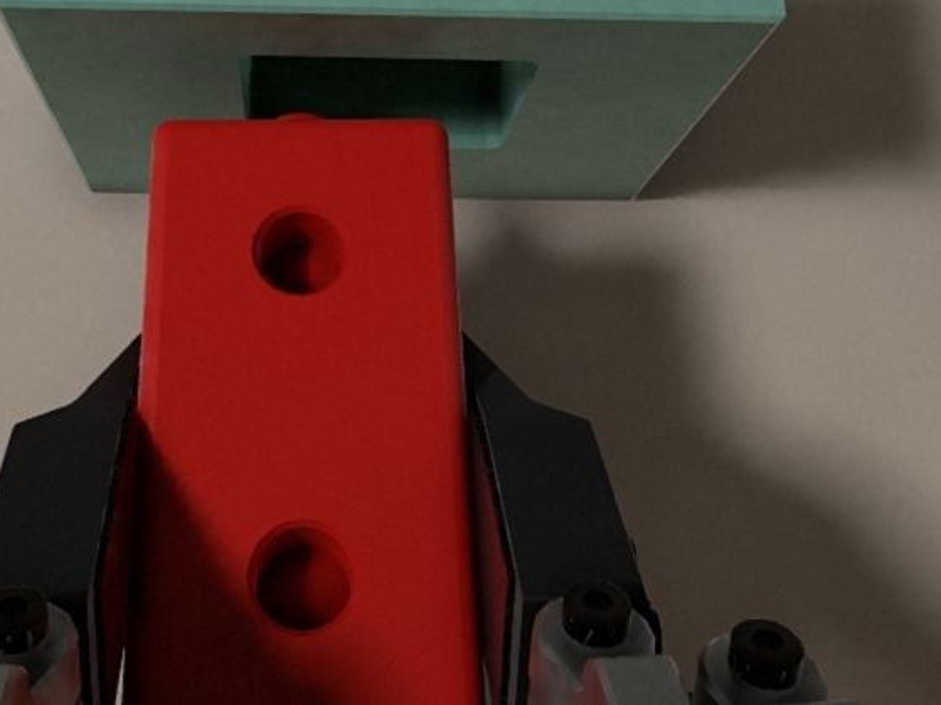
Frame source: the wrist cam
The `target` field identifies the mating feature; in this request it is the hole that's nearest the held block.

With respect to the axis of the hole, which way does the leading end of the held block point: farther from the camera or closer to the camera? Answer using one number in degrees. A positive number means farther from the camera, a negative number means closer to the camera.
11
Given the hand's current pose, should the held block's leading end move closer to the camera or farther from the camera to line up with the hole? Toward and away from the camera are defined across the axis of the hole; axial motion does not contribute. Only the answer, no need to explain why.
Farther
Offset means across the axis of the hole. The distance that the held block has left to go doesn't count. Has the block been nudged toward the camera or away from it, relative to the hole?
Toward it
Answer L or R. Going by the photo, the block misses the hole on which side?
L
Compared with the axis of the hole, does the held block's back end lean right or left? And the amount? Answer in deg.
Right, 2°
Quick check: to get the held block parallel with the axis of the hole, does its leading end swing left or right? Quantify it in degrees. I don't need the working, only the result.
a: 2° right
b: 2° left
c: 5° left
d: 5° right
a
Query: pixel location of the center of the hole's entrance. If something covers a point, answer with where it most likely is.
x=381, y=106
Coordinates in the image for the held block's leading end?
x=300, y=122
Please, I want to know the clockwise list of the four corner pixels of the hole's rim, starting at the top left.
x=237, y=54, x=541, y=61, x=501, y=149, x=248, y=144
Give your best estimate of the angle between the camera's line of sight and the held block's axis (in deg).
61°
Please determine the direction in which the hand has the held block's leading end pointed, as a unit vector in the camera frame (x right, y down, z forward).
[-0.01, -0.85, 0.52]
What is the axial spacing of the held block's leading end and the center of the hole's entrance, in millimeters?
3.6 mm
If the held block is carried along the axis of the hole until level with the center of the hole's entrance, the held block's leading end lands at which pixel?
x=300, y=97
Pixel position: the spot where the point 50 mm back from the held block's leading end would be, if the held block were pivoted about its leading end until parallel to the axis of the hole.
x=291, y=523
